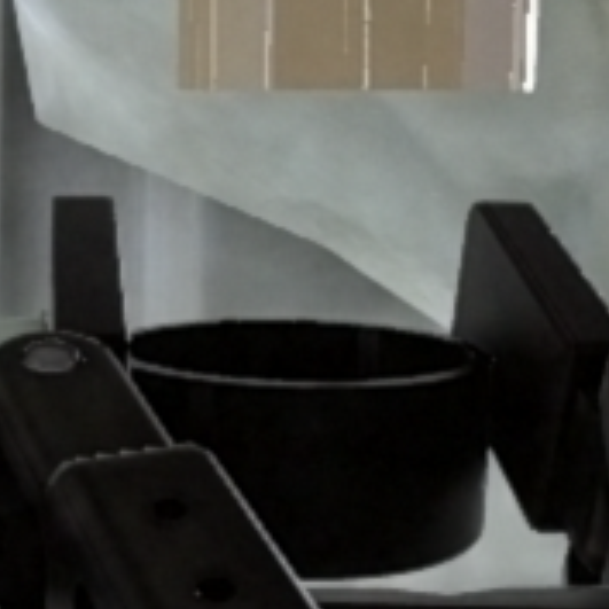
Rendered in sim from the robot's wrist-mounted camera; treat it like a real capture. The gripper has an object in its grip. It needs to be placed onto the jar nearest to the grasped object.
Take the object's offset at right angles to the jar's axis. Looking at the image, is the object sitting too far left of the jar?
Yes
